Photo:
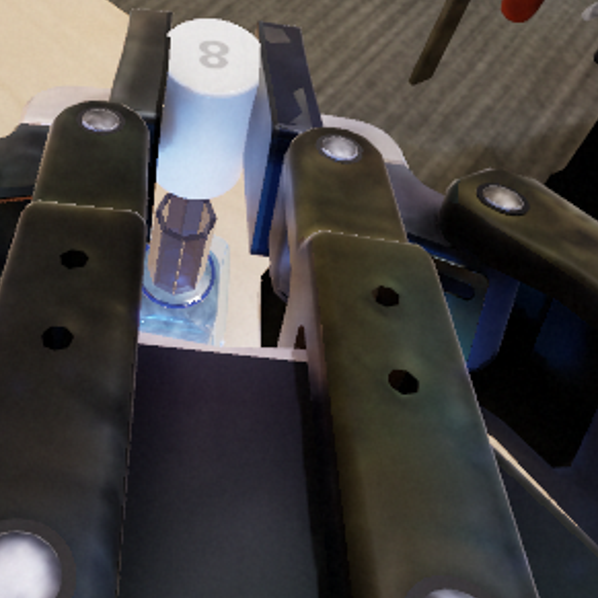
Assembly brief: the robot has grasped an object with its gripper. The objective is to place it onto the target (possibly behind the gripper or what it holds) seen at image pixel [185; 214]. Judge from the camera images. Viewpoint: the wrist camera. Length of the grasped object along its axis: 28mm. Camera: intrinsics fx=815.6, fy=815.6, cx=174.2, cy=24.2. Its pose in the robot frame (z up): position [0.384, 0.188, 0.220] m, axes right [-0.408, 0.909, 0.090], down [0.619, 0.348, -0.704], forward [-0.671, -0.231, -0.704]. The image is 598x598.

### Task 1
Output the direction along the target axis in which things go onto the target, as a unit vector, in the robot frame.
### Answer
[0.00, 0.00, -1.00]

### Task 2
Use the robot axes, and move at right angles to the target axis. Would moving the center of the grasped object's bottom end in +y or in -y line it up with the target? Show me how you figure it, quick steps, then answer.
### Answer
Move right ≈ 0.4 mm, along [-0.25, 0.97, 0.00]
Move away from the camera ≈ 9.3 mm, along [-0.97, -0.25, 0.00]
y: 0.4 × 0.97 + 9.3 × -0.25 = -1.9 mm
So: -y

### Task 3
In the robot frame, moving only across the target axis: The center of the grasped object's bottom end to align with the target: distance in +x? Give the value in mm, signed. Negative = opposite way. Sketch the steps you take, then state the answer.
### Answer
Move right ≈ 0.4 mm, along [-0.25, 0.97, 0.00]
Move away from the camera ≈ 9.3 mm, along [-0.97, -0.25, 0.00]
x: 0.4 × -0.25 + 9.3 × -0.97 = -9.1 mm
So: -9.1

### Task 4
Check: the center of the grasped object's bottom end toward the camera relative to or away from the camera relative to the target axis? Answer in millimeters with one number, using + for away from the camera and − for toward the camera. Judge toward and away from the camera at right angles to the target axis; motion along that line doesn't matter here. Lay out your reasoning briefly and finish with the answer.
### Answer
Lower end at (194, 158), target at (185, 214)
Gap along the axis ≈ 33.4 mm
Pushed straight on, it lands at (177, 251)
Its miss has a component of 38.1 px toward the camera
Scale that way ≈ 4.12 px/mm
Offset = 38.1 / 4.12 = 9.2 mm
So: -9.2

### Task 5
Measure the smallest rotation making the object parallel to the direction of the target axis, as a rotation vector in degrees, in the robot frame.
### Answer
[0, 1, 0]
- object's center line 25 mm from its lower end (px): (212, 65)
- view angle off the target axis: 32 degrees
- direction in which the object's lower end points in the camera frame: [-0.10, 0.71, 0.70]
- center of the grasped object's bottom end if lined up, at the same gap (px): (203, 119)
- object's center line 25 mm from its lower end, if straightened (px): (211, 66)
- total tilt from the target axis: 1 degree
